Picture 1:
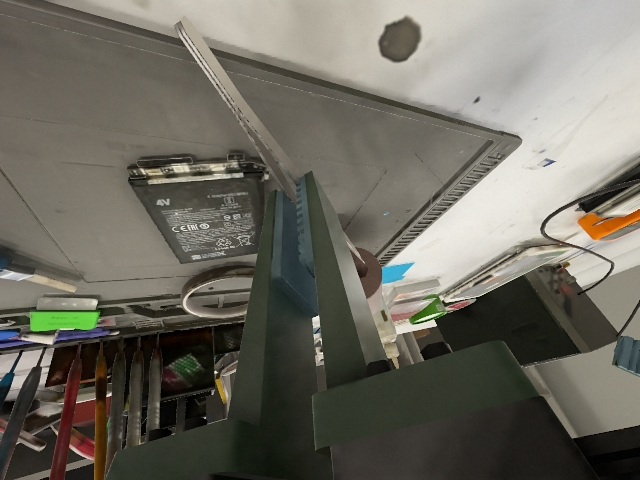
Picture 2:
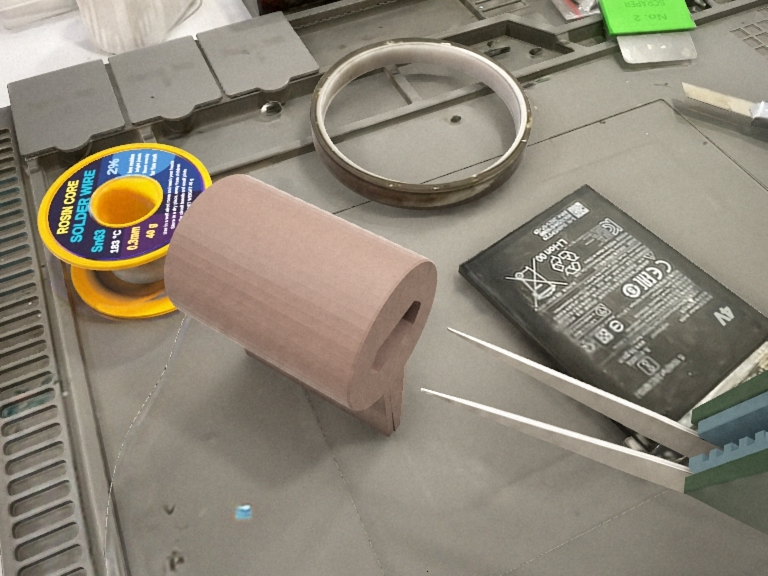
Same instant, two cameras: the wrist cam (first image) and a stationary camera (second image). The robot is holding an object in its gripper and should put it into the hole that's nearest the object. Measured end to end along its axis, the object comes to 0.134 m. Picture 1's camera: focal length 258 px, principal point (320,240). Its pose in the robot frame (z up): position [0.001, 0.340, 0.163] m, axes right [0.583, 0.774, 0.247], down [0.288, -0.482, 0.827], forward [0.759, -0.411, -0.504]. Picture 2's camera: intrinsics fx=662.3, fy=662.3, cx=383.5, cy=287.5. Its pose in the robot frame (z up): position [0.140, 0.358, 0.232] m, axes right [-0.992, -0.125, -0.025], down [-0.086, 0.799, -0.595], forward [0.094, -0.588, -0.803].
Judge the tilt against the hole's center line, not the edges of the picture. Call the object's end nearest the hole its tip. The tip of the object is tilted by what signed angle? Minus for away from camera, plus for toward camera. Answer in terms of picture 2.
+11°
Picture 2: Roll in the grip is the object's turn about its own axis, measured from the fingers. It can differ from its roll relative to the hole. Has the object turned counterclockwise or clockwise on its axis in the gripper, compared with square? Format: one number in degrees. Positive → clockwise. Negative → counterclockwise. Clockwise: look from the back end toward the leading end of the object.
6
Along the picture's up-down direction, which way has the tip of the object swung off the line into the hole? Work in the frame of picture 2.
Downward
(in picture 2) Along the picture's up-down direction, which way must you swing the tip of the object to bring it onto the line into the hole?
Upward
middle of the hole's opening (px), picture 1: (351,273)
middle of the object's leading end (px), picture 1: (350,267)
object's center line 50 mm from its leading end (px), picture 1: (319,223)
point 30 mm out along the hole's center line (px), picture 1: (346,254)
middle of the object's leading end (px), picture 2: (434,357)
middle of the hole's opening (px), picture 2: (396,336)
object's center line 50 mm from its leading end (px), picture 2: (646,444)
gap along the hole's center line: 10 mm
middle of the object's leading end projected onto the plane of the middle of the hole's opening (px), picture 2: (396,337)
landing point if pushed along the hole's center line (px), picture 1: (351,272)
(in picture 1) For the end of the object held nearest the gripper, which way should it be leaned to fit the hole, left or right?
right
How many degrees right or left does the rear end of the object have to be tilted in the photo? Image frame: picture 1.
10° right.
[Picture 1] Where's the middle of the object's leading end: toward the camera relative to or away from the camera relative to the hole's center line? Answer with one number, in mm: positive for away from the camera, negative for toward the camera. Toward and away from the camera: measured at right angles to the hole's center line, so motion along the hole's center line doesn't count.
0
